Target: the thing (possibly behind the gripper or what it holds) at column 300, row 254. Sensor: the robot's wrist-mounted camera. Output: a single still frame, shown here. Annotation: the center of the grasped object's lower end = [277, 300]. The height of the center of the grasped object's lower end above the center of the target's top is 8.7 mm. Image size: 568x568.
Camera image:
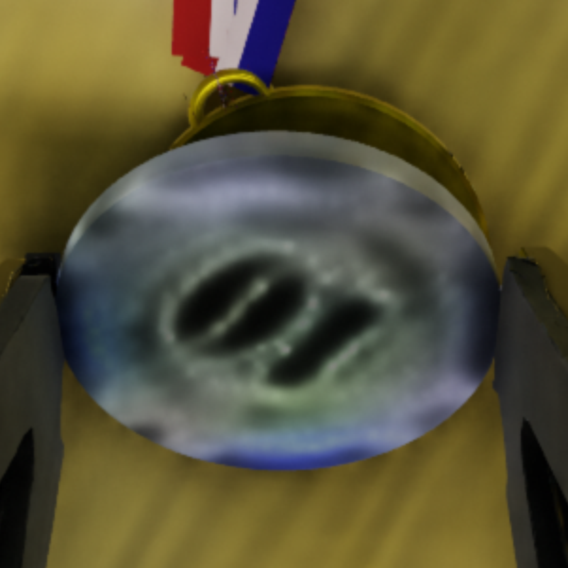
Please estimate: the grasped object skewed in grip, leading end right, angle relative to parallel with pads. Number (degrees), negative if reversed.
0
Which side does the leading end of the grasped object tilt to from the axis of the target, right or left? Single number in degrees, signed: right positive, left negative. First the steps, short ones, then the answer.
Leading end at [277, 300]
10 mm back along its center line: [277, 397]
If it were straight, that would be at [274, 361]
The difference has a component of 2.9 px right
At about 12.13 px/mm, that's 2.9 / 12.13 = 0.2 mm
Its tail end leans asin(0.2 / 10) = 1° that way, so its leading end points left
=> -1
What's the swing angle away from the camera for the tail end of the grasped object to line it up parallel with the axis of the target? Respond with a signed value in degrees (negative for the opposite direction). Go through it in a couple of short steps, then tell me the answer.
If it were straight, the grasped object would be seen about 28° from end-on
It's seen about 49° from end-on
Its tail end leans 49 - 28 = 21° away from the camera, so its leading end points toward the camera
=> -21
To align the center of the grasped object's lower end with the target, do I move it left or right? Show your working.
Leading end at [277, 300], target at [300, 254]
Gap along the axis ≈ 8.7 mm
Pushed straight on, it lands at [279, 256]
Its miss has a component of 21.1 px left
Scale that way ≈ 9.98 px/mm
Offset = 21.1 / 9.98 = 2.1 mm
=> Right
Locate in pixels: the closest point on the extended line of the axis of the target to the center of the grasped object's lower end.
[300, 298]
